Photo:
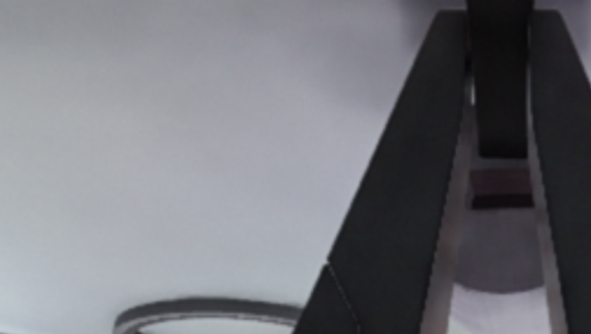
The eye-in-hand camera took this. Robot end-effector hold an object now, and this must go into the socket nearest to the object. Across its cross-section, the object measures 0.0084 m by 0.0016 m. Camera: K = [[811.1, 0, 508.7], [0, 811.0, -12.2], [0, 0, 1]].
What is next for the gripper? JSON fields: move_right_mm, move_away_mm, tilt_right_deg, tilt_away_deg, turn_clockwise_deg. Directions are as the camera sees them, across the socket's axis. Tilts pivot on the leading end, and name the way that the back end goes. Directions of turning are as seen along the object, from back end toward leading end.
{"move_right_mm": -0.7, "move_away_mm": -4.3, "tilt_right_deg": -4, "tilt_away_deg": 1, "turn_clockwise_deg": -3}
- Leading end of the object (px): (503, 155)
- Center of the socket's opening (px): (505, 188)
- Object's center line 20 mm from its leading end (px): (502, 97)
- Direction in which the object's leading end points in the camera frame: [0.00, 0.59, 0.81]
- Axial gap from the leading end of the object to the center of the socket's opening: 3.8 mm
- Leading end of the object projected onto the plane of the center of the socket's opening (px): (505, 164)
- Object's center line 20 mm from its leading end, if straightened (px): (493, 96)
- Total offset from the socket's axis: 4.3 mm
